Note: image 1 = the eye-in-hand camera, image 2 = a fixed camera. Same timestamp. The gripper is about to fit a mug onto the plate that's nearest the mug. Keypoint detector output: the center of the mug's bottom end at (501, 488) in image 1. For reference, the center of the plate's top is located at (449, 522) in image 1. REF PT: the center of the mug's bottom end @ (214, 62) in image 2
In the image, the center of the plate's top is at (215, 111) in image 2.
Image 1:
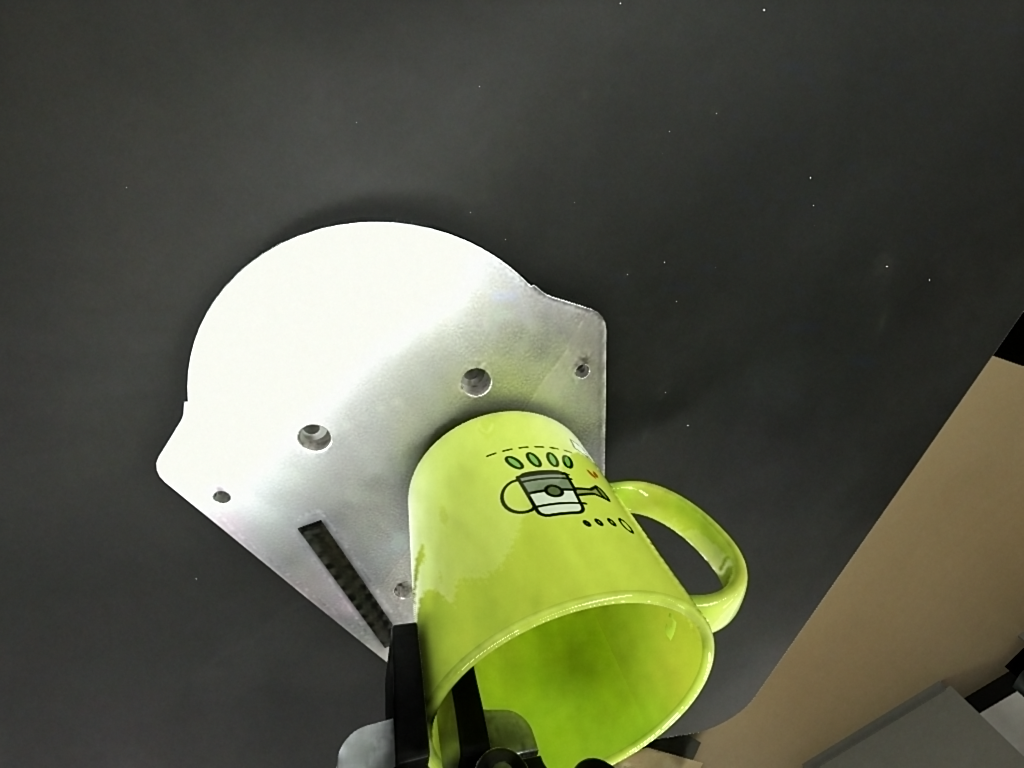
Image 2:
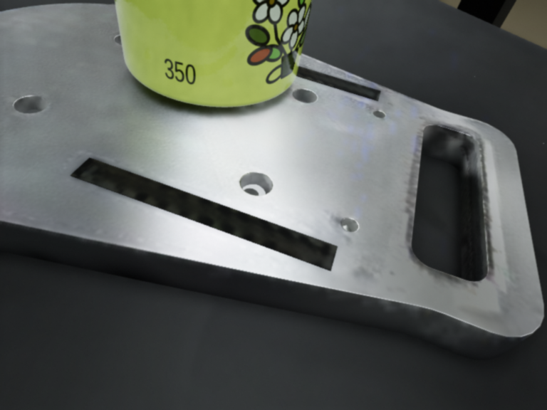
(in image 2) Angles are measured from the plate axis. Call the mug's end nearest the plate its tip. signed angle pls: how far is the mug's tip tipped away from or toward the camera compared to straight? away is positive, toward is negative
-1.6°
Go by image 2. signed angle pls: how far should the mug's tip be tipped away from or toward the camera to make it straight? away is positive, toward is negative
+1.6°
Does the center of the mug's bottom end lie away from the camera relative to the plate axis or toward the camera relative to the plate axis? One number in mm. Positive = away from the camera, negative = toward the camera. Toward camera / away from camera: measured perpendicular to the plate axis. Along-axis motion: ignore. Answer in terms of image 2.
32.6
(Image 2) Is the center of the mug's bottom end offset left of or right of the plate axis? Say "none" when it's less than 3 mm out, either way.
none
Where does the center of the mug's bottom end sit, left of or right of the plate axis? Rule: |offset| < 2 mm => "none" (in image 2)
none
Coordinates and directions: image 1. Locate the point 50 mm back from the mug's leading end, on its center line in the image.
(531, 574)
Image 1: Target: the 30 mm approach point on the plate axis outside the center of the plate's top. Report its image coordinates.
(456, 573)
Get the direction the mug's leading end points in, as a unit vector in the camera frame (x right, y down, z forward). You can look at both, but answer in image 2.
[-0.14, 0.67, 0.73]
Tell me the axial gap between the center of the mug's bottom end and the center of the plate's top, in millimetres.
5.8 mm
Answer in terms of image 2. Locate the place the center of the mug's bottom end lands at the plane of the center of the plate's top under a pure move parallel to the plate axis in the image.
(213, 73)
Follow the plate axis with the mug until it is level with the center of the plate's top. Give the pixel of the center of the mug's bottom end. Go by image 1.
(498, 480)
